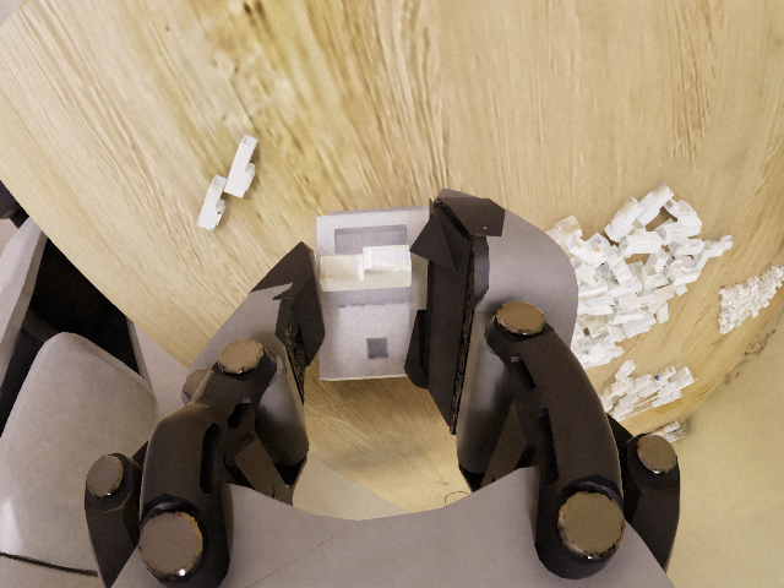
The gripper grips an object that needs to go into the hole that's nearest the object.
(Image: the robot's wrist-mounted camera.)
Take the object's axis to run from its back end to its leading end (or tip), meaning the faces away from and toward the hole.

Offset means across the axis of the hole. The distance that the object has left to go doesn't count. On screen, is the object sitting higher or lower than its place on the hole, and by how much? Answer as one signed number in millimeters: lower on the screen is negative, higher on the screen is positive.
-1.1 mm
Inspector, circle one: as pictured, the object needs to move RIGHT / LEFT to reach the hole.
Right
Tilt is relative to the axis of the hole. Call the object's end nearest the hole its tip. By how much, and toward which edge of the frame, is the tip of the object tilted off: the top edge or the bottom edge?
16.9° toward the bottom edge
